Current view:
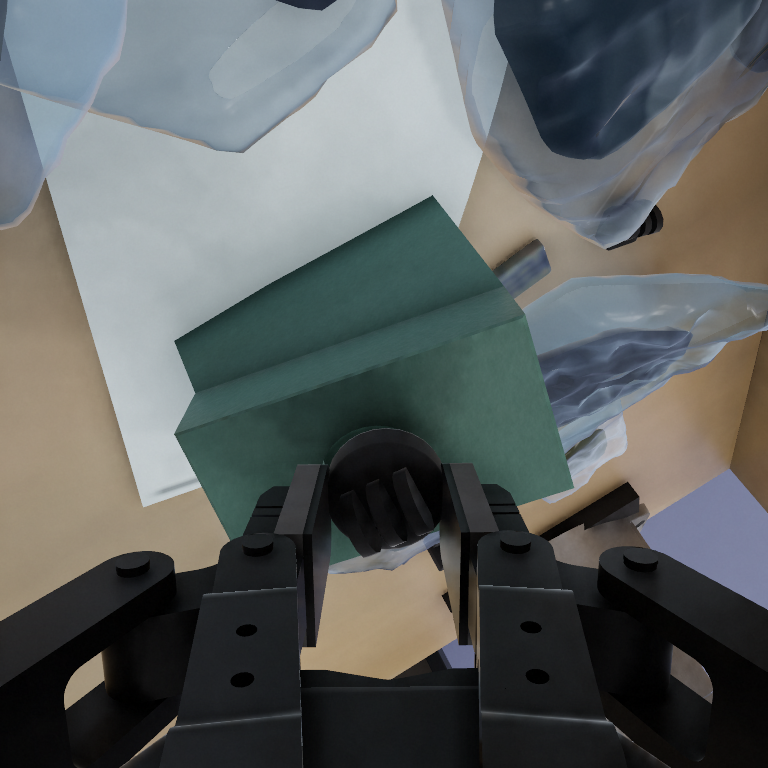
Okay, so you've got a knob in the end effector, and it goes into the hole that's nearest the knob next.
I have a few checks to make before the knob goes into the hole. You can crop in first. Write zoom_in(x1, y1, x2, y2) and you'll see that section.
zoom_in(270, 360, 480, 570)
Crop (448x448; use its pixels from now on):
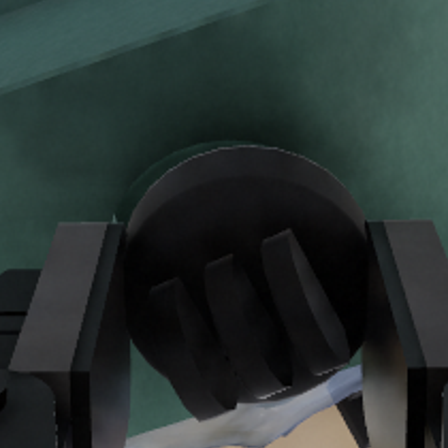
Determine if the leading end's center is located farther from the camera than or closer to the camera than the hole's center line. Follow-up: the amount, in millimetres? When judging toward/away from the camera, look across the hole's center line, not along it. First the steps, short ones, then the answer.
Leading end at (247, 255), hole at (228, 248)
Gap along the axis ≈ 10.6 mm
Pushed straight in, it lands at (243, 207)
Its miss has a component of 39.3 px closer to the camera
Scale that way ≈ 7.63 px/mm
Offset = 39.3 / 7.63 = 5.2 mm
Answer: Closer, 5.2 mm
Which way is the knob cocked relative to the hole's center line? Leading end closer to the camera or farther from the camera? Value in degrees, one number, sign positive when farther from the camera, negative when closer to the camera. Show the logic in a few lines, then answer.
If it were straight, the knob would be seen about 30° from end-on
It's seen about 30° from end-on
Its rear end leans 30 - 30 = 0°
Answer: 0
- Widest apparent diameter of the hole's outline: 239 px
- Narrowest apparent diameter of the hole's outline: 207 px
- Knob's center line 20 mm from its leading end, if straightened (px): (256, 361)
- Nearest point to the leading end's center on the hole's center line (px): (231, 297)
